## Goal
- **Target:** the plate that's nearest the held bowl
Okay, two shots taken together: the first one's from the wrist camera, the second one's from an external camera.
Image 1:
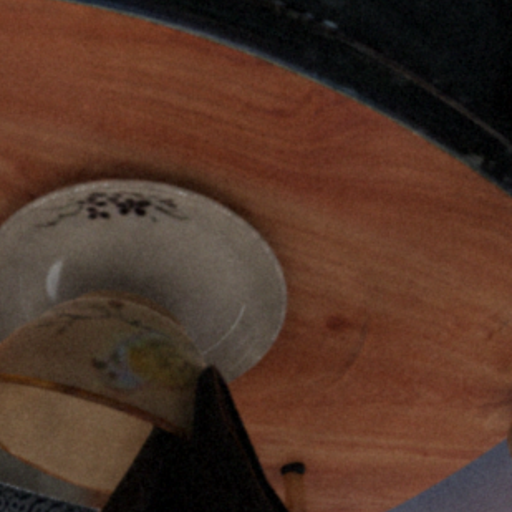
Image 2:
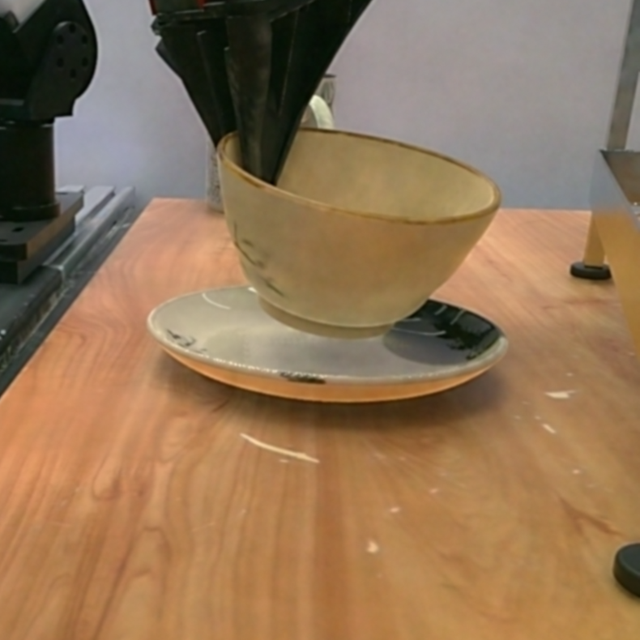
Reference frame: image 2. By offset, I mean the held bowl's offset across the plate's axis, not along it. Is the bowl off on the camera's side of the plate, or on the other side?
the camera's side

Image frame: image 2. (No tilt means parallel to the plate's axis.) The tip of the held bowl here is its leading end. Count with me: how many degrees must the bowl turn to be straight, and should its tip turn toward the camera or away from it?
8 degrees, toward the camera.

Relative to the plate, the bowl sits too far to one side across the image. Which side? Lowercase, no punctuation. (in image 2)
right

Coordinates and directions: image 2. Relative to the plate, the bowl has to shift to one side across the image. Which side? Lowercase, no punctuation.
left

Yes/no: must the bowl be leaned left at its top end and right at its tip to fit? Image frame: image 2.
yes

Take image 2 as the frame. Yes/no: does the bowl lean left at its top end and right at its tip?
no

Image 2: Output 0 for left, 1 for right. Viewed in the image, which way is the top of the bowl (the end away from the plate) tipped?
1
